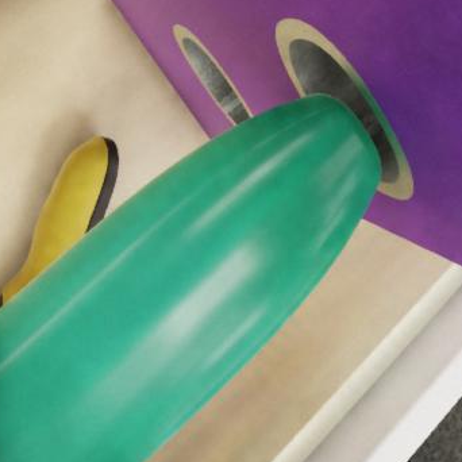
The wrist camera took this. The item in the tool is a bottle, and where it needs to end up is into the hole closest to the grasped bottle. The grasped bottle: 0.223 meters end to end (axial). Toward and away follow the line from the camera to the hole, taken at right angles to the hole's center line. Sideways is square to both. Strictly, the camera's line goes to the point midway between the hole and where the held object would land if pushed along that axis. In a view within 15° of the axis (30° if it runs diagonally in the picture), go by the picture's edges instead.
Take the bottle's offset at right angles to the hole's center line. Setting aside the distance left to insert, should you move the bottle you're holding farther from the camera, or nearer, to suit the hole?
Farther
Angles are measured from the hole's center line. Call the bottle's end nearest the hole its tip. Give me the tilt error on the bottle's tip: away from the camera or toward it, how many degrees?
Toward the camera, 3°
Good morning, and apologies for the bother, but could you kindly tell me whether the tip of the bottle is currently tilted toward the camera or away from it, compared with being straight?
Toward
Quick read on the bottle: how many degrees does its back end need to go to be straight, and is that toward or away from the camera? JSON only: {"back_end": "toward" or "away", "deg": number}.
{"back_end": "toward", "deg": 3}
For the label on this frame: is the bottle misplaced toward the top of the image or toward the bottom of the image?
Bottom
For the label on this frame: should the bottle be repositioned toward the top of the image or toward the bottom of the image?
Top
